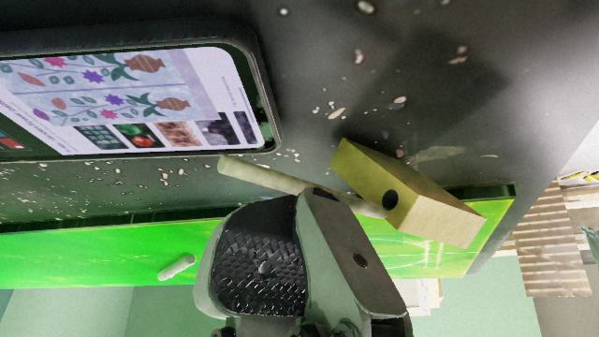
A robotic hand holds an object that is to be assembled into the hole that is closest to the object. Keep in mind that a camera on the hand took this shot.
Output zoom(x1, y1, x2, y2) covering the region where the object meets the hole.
zoom(320, 180, 420, 280)
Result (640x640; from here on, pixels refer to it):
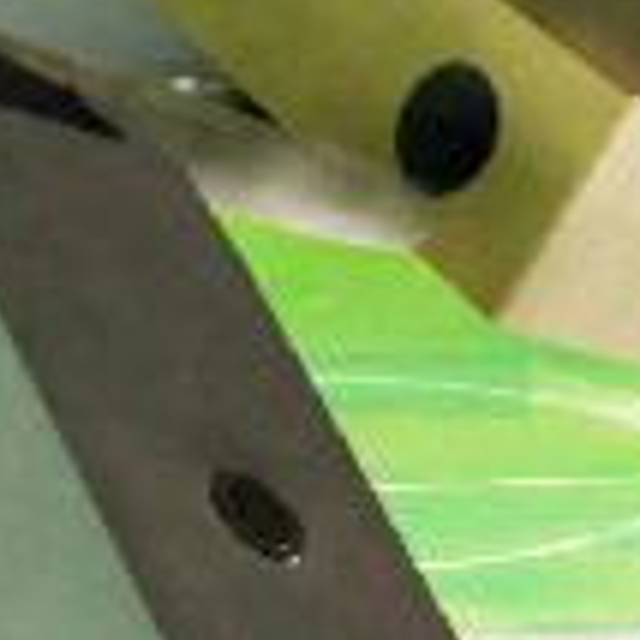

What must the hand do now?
Move the object 0.0060 m toward the top of the picture and 0.0019 m to the far side. Then slide it straight in.
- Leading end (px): (423, 221)
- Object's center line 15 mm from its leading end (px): (248, 167)
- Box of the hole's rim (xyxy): [399, 67, 496, 190]
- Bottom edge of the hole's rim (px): (428, 190)
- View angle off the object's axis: 44°
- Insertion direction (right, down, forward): [0.81, 0.27, 0.52]
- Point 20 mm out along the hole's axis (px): (215, 53)
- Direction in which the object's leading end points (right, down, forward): [0.81, 0.28, 0.52]
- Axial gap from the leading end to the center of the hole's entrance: 0.0016 m
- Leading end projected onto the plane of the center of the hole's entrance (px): (440, 226)
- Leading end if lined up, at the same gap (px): (429, 123)
